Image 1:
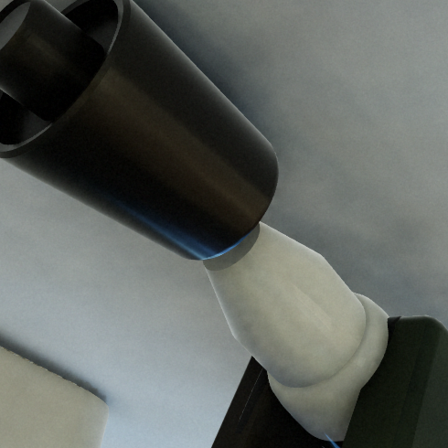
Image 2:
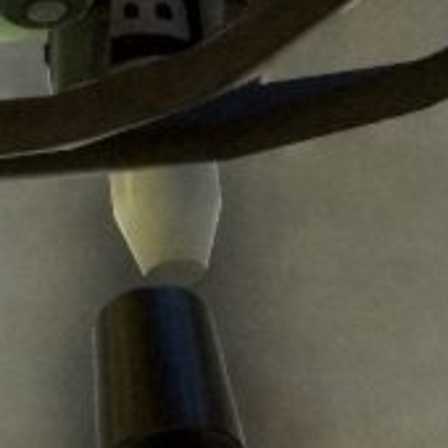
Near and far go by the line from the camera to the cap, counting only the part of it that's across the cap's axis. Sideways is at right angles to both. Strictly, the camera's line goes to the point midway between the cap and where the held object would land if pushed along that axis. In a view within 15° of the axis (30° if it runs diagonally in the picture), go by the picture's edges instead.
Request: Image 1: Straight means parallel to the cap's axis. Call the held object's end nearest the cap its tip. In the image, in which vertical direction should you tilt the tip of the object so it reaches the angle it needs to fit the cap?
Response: Down

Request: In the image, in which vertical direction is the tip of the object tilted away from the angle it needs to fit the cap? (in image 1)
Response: Up

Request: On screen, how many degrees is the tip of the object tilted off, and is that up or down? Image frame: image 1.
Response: 11°, up

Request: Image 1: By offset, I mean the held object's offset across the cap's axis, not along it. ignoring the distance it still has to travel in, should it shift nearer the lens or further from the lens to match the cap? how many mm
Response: nearer the lens, 2.3 mm

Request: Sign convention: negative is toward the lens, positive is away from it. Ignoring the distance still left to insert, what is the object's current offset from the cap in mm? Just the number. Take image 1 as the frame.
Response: 2.3

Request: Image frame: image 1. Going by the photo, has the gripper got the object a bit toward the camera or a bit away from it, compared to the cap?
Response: A bit away from the camera, 2.3 mm.

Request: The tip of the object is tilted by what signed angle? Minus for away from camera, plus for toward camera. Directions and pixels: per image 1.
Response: -6°

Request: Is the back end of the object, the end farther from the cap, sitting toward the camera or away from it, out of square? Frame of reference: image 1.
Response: Toward the camera

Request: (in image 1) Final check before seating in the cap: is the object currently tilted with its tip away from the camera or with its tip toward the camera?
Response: It is tilted with its tip 6° away from the camera.

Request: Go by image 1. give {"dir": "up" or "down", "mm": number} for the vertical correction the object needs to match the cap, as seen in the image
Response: {"dir": "up", "mm": 3.6}

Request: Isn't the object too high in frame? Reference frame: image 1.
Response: No
